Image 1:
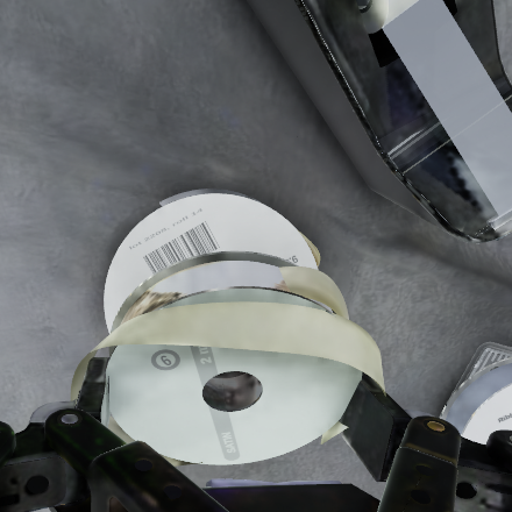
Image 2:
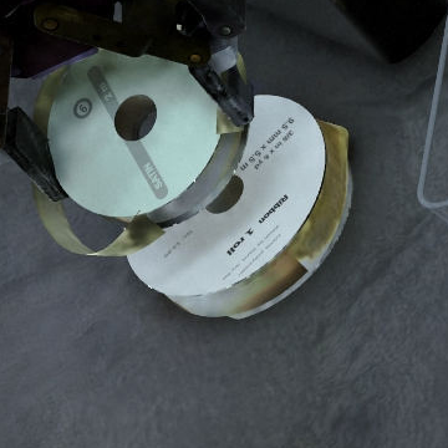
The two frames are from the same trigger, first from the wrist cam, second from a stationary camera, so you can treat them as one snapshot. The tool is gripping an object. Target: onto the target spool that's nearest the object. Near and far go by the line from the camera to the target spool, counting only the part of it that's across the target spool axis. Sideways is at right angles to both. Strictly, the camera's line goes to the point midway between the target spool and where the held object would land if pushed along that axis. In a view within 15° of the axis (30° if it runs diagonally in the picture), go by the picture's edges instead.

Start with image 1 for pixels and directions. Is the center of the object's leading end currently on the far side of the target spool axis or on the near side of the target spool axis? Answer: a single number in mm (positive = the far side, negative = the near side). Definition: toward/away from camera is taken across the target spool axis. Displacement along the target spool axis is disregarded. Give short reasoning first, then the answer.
Image 1: leading end at (225,350), target spool at (213,307)
Image 2: leading end at (160,132), target spool at (222,193)
Let g be the gap along the axis, d the offset away from image 1's camera, and s the offset to the right in image 1
s ≈ -0.9 mm
In image 1 it looks 16.2 mm out along the axis: 0.35 g + 0.94 d + 0.01 s = 16.2
In image 2 it looks 35.0 mm out along the axis: 0.76 g - 0.64 d - 0.09 s = 35.0
Solving: g = 46.0 mm, d = 0.1 mm
Answer: 0.1
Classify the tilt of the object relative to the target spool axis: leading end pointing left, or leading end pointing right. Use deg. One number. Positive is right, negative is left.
7
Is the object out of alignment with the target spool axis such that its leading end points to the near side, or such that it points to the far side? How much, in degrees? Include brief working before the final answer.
If it were straight, the object would be seen about 26° from end-on
It's seen about 44° from end-on
Its tail end leans 44 - 26 = 18° to the far side, so its leading end points to the near side
Answer: 18 degrees to the near side
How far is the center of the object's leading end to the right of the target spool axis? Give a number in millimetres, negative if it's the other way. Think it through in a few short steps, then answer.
Leading end at (225,350), target spool at (213,307)
Gap along the axis ≈ 45.9 mm
Pushed straight on, it lands at (211,308)
Its miss has a component of 2.0 px left
Scale that way ≈ 2.22 px/mm
Offset = 2.0 / 2.22 = 0.9 mm
Answer: -0.9
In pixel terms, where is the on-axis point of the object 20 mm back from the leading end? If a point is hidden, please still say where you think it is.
(232,392)
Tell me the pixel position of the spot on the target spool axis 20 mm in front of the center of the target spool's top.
(218,323)
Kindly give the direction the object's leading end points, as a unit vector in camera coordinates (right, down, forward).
[-0.03, -0.64, 0.77]
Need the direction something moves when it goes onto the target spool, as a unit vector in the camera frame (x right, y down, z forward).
[-0.04, -0.37, 0.93]
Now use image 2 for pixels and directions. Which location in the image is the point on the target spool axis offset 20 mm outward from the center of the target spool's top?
(196,166)
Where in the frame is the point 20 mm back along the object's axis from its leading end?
(134,117)
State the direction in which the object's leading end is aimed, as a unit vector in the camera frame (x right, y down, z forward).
[0.48, 0.28, 0.83]
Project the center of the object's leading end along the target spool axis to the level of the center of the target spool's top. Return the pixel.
(220,195)
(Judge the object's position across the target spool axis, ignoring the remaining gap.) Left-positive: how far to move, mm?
-0.9 mm
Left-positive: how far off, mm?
0.9 mm
